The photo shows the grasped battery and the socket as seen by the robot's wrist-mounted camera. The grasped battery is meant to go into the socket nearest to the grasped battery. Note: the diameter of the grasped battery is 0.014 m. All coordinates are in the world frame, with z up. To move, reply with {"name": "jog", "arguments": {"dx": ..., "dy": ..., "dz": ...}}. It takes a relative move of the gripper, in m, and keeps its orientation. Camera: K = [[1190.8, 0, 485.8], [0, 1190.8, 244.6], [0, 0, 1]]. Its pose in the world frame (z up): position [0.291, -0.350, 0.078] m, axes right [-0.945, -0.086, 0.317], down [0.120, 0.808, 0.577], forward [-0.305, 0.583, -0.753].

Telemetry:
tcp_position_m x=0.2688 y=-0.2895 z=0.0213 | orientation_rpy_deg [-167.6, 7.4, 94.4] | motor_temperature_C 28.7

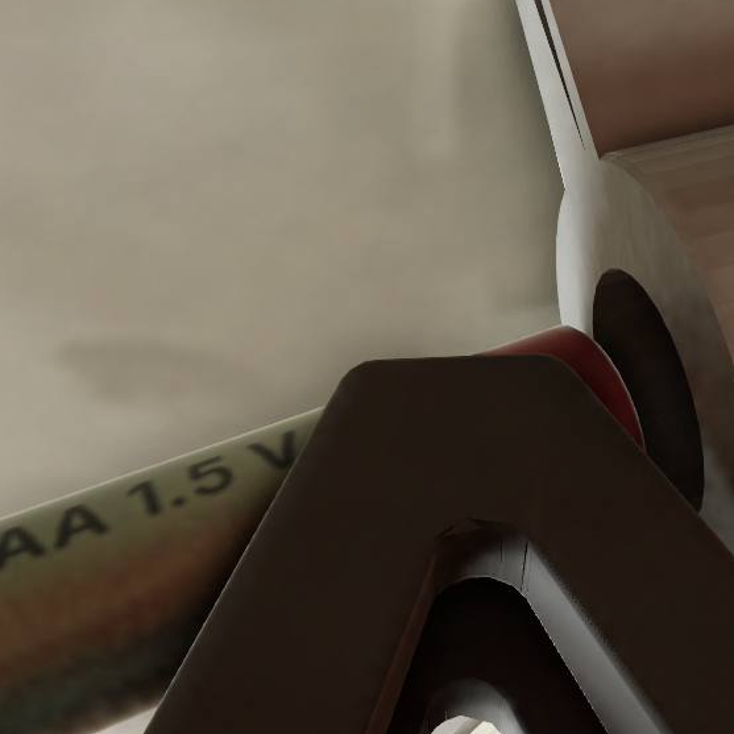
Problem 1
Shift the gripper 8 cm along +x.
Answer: {"name": "jog", "arguments": {"dx": 0.0800, "dy": 0.0000, "dz": 0.0000}}
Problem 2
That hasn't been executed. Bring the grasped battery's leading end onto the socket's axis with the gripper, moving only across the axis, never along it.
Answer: {"name": "jog", "arguments": {"dx": 0.0006, "dy": -0.0043, "dz": 0.0035}}
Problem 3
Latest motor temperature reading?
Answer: 28.7 C
